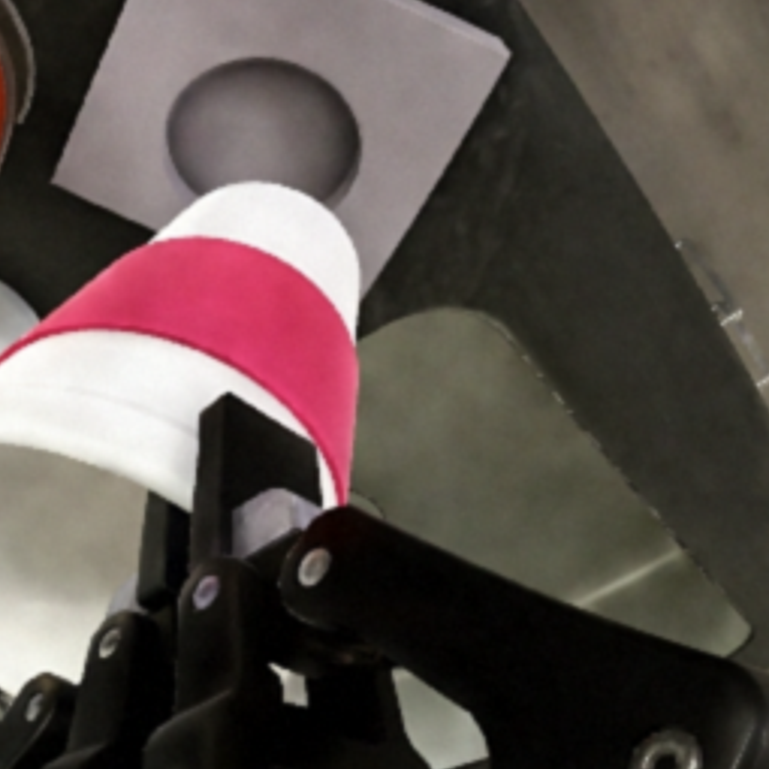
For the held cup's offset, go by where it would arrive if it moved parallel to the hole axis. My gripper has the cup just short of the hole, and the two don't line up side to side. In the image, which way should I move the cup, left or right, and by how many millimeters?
Left, 5.3 mm
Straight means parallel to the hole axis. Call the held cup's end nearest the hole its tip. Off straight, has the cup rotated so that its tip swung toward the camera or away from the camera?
Away from the camera
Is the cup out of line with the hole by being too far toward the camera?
No
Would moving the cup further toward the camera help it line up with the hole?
Yes
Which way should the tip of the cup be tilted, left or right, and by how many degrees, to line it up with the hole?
Left, 10 degrees
